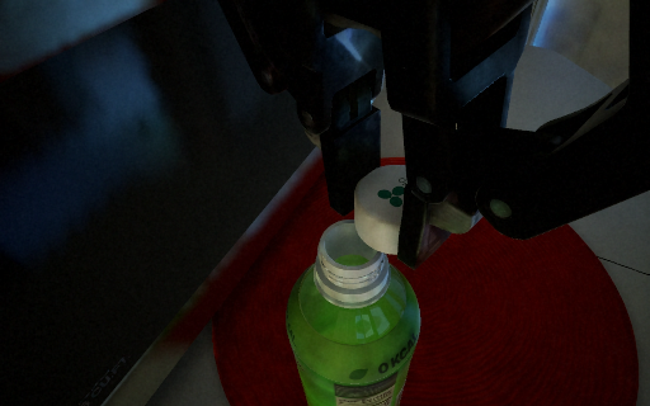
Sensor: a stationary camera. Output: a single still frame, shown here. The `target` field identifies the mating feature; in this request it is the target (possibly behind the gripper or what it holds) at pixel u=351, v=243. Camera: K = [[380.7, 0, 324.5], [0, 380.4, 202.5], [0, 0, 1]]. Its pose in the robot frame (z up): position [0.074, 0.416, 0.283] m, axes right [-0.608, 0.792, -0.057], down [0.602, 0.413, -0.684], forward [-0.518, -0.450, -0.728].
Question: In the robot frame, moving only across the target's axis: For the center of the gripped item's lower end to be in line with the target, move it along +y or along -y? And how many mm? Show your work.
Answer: Move right ≈ -15.8 mm, along [-0.50, 0.86, 0.00]
Move to the far side ≈ -6.8 mm, along [-0.86, -0.50, 0.00]
y: -15.8 × 0.86 + -6.8 × -0.5 = -10.2 mm
Final answer: 10.2 mm -y
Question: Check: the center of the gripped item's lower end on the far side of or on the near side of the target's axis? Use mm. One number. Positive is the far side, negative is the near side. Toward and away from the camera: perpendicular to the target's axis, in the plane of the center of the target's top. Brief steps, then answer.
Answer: Lower end at (394, 223), target at (351, 243)
Gap along the axis ≈ 5.5 mm
Pushed straight on, it lands at (393, 232)
Its miss has a component of 13.7 px to the far side
Scale that way ≈ 2.03 px/mm
Offset = 13.7 / 2.03 = 6.7 mm
Final answer: 6.7
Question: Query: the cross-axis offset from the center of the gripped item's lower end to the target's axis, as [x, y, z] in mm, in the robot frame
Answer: [13.8, -10.2, 0.0]
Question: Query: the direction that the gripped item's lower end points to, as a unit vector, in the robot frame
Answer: [-0.04, 0.00, -1.00]
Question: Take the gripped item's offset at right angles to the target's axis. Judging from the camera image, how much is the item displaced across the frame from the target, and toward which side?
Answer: 15.8 mm toward the right
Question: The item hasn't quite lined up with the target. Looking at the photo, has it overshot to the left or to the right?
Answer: It has overshot to the right.
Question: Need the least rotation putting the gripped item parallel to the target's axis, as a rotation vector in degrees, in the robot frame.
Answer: [0, -2, 0]
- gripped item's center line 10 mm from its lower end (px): (395, 206)
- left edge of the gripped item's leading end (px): (354, 221)
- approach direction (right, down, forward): [0.06, 0.68, 0.73]
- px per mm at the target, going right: 2.6
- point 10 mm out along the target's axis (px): (351, 226)
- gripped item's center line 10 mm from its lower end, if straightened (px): (396, 205)
